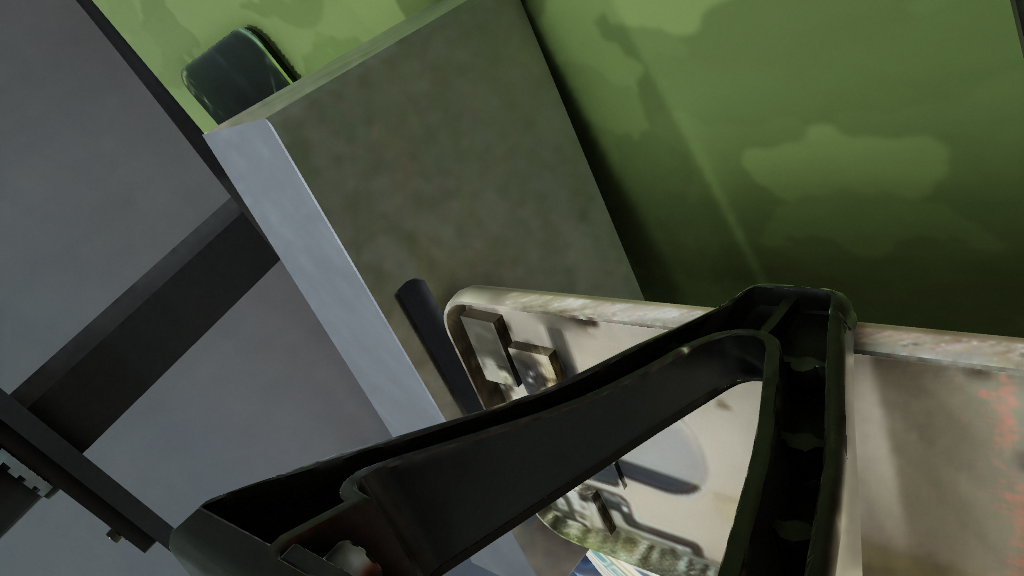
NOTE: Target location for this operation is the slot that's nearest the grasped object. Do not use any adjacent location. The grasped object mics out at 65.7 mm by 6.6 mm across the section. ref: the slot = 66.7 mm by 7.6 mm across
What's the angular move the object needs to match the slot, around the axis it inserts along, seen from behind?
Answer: 2 degrees counterclockwise

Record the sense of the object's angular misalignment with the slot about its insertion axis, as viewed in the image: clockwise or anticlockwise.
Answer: clockwise

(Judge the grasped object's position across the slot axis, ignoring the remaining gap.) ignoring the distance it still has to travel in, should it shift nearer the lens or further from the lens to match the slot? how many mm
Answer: nearer the lens, 2.3 mm

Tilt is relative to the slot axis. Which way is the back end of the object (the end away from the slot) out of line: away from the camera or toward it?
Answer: Away from the camera

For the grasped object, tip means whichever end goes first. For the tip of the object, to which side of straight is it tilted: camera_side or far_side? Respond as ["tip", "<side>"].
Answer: ["tip", "camera_side"]

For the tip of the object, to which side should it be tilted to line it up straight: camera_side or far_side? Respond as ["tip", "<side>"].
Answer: ["tip", "far_side"]
